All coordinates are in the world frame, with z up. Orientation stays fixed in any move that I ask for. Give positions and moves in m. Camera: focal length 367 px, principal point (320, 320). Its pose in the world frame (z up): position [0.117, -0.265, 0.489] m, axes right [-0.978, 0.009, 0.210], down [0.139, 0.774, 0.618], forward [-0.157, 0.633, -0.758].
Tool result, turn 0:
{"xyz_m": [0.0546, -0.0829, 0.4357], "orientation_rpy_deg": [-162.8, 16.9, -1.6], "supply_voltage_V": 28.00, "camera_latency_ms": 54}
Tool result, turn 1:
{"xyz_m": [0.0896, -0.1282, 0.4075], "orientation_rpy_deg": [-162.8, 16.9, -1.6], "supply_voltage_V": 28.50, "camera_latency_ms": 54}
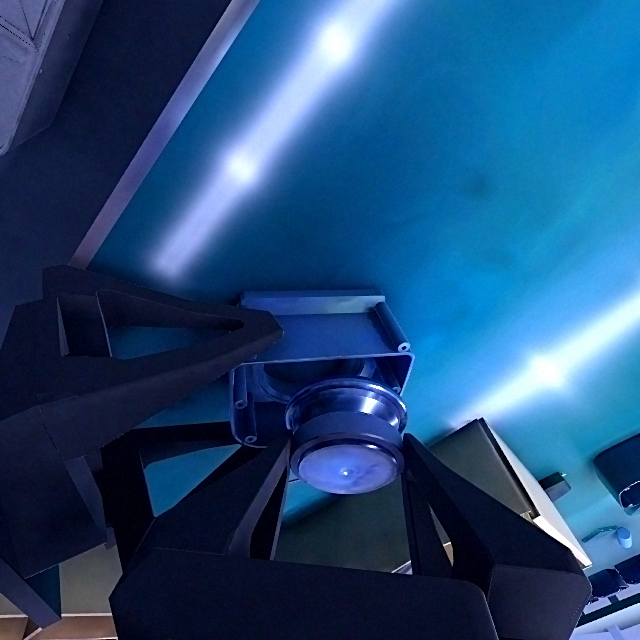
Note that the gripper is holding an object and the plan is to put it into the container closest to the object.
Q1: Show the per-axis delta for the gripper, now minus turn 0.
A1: [0.0350, -0.0453, -0.0282]
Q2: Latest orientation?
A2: [-162.8, 16.9, -1.6]
